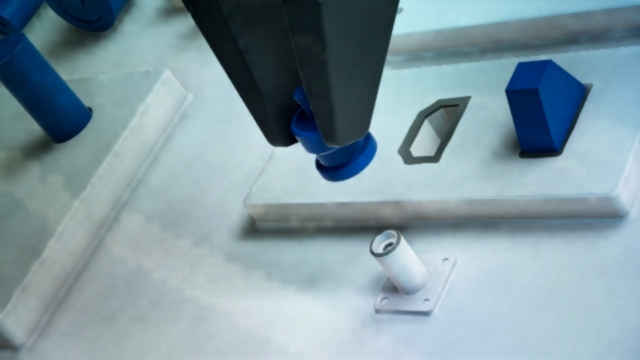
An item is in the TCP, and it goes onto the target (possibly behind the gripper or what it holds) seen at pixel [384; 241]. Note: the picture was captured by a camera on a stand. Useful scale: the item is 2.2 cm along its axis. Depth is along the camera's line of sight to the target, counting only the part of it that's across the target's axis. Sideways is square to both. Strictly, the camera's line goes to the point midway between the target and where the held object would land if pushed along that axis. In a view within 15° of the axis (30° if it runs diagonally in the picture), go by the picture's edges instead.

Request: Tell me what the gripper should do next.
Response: Shift the item 4.8 mm left and 2.4 mm away from the camera. Then push it straight on.

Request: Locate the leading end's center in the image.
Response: (349, 159)

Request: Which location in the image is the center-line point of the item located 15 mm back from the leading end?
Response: (315, 112)

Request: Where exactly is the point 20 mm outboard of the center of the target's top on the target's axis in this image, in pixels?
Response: (342, 185)

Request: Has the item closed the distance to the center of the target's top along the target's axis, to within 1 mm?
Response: No

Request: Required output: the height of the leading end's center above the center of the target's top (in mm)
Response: 26.2

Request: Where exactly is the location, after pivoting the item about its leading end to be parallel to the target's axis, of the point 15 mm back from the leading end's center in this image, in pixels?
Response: (316, 113)

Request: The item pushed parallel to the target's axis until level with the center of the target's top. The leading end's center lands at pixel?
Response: (404, 234)
